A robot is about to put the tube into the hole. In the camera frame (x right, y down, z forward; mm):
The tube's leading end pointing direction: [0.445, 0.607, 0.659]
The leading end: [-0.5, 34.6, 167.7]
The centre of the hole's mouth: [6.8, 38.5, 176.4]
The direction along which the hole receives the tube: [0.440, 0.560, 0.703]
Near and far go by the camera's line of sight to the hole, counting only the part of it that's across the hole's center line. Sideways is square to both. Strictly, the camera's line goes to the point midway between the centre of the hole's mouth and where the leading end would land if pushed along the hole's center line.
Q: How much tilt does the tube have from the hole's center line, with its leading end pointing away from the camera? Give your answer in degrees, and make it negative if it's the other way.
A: -3.0

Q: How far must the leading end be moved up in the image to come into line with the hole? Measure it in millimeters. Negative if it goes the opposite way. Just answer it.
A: 3.5

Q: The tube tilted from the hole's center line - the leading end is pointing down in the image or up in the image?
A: down
